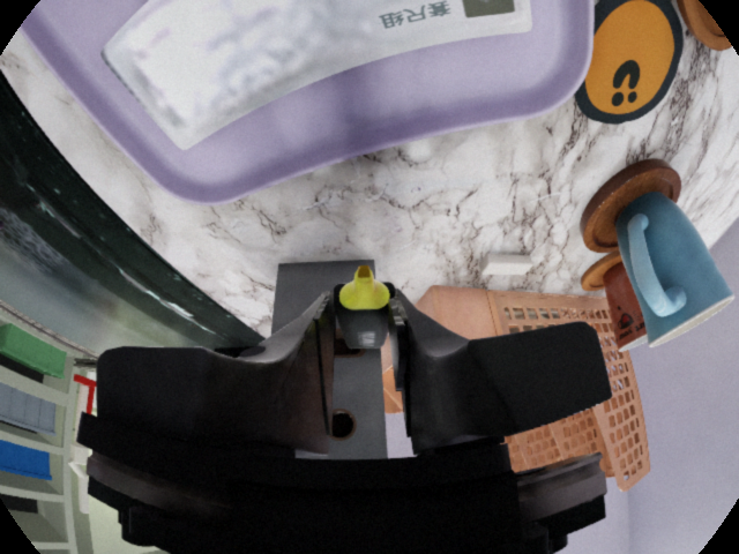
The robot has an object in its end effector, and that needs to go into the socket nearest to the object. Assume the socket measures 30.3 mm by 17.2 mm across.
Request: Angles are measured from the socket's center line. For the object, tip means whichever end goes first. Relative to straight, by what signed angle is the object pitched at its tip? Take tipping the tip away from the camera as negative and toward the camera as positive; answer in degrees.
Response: -3.2°
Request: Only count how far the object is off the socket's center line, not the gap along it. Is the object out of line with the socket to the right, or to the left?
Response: right
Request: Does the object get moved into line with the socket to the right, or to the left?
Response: left
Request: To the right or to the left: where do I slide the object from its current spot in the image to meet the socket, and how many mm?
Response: To the left, 19 mm
